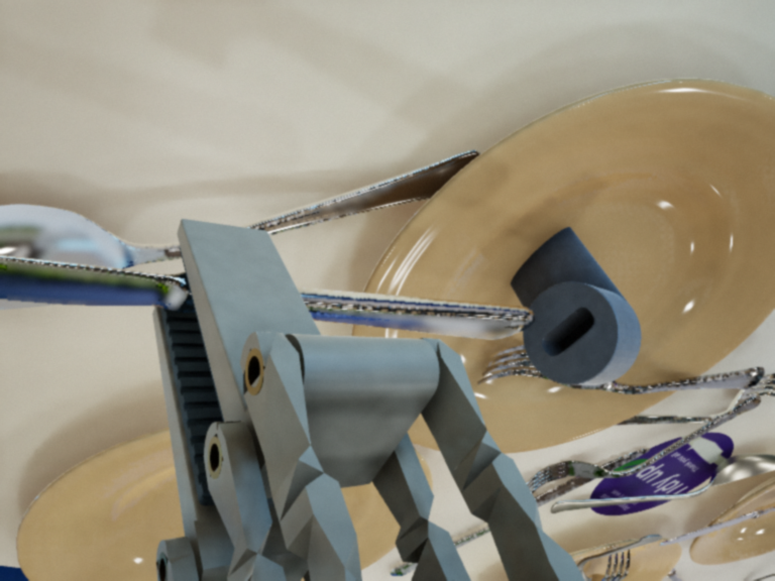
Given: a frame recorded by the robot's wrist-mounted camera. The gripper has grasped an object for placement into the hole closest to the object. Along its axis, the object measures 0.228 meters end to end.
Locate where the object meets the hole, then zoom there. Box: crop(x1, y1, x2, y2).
crop(310, 170, 610, 470)
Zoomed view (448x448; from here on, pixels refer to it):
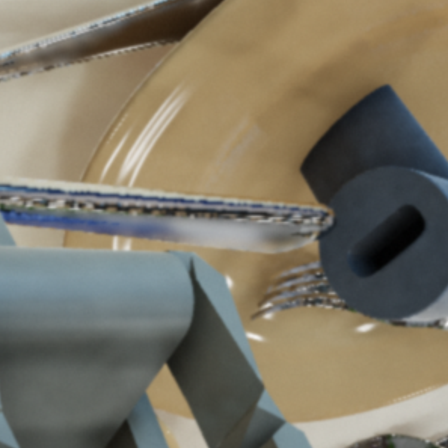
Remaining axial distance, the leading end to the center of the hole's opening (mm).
28.1 mm
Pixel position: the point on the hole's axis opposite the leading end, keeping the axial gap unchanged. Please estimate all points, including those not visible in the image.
[326, 233]
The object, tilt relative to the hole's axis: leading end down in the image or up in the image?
up
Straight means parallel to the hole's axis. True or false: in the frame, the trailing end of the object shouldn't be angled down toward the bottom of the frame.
True
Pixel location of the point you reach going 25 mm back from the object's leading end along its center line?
[235, 223]
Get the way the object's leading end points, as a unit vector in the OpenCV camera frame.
[0.82, 0.11, 0.56]
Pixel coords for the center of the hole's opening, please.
[385, 242]
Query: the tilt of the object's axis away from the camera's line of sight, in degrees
43
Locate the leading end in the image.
[319, 231]
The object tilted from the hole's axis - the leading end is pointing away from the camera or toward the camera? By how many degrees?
12 degrees toward
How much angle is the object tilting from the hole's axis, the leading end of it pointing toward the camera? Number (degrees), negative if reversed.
12
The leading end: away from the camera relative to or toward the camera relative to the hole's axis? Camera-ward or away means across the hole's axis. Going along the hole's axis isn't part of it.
away
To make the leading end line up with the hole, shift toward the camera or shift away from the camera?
toward
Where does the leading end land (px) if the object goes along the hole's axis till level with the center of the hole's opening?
[379, 240]
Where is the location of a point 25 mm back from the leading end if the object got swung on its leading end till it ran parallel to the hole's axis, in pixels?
[255, 222]
